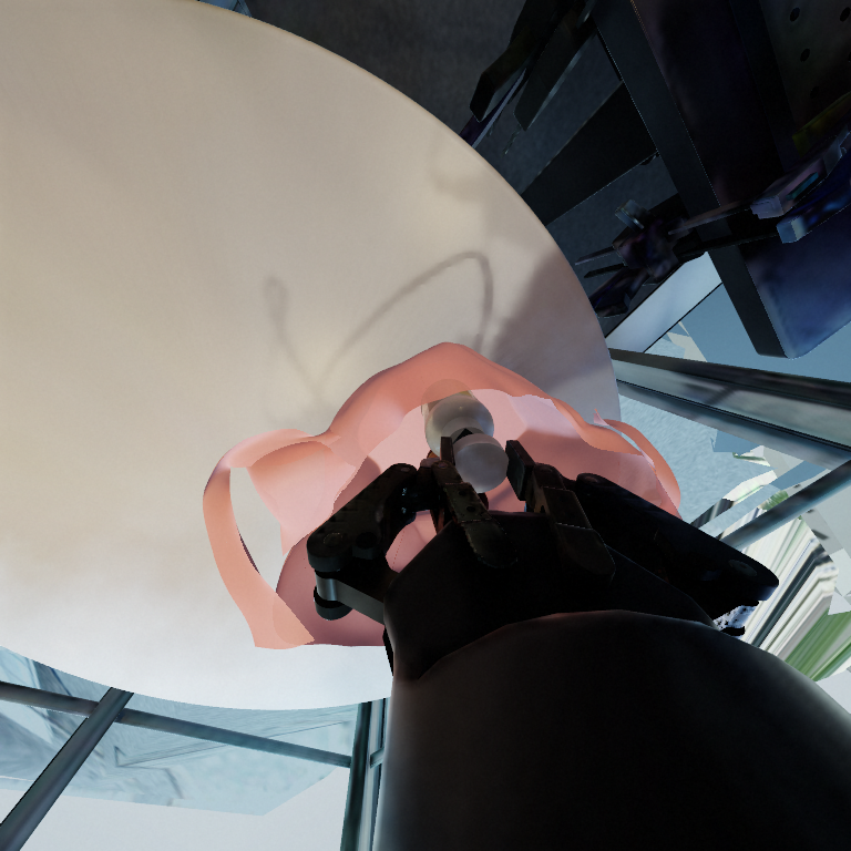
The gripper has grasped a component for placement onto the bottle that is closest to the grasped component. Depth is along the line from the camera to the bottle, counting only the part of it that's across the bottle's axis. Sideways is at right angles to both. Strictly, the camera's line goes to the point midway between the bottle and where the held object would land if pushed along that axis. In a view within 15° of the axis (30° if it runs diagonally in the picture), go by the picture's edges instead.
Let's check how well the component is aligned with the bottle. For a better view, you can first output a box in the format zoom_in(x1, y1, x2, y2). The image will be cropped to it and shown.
zoom_in(420, 370, 540, 490)
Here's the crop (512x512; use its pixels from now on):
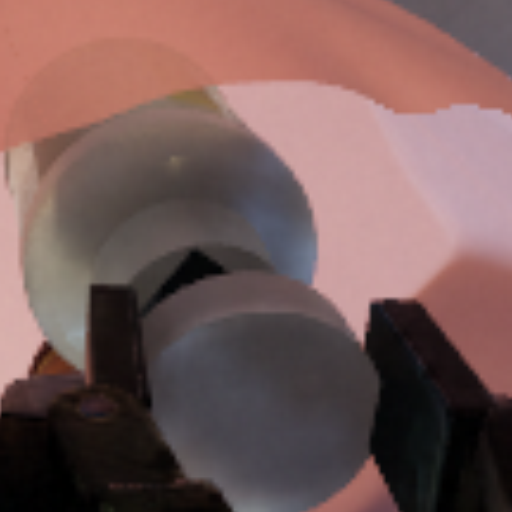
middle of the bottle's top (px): (201, 328)
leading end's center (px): (237, 380)
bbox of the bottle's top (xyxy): [109, 244, 293, 407]
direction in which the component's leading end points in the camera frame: [-0.03, -0.42, 0.91]
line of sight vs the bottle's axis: 31.7°
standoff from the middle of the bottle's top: 8.3 mm
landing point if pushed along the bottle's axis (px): (224, 354)
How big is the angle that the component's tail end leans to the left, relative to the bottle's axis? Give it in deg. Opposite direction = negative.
2.8
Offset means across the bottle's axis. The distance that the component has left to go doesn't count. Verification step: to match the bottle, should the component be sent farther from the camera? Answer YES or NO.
NO
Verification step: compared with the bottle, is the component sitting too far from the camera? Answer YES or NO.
YES
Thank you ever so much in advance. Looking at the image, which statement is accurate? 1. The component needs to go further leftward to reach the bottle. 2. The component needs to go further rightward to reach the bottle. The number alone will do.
1
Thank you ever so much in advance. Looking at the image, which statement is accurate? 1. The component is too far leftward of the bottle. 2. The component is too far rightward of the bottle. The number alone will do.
2
